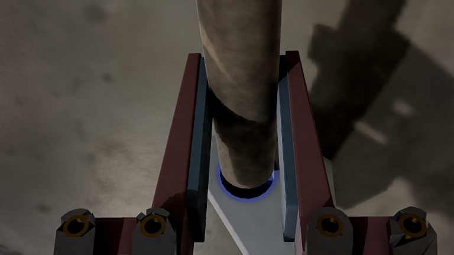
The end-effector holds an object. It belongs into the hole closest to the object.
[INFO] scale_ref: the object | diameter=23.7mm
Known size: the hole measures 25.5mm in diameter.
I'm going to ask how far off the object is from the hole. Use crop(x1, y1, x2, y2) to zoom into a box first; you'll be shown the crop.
crop(120, 20, 330, 230)
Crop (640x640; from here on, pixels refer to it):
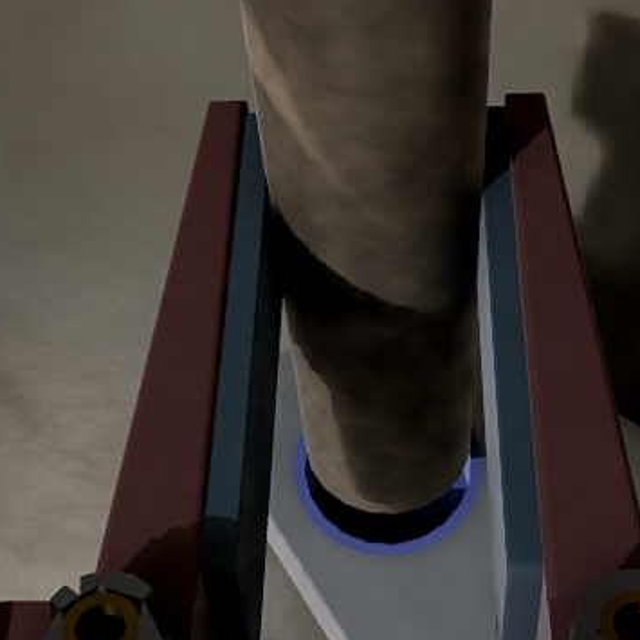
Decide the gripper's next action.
Swing the object's tail end 6° toward the viewer, pivoting on its leading end. Shift the object 0.0018 m away from the viewer. Then slide it straight in.
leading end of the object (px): (388, 443)
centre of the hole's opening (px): (387, 464)
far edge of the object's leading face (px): (381, 375)
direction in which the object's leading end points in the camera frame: [0.06, 0.52, 0.85]
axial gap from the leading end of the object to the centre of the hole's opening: 0.0132 m
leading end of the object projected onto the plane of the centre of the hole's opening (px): (391, 474)
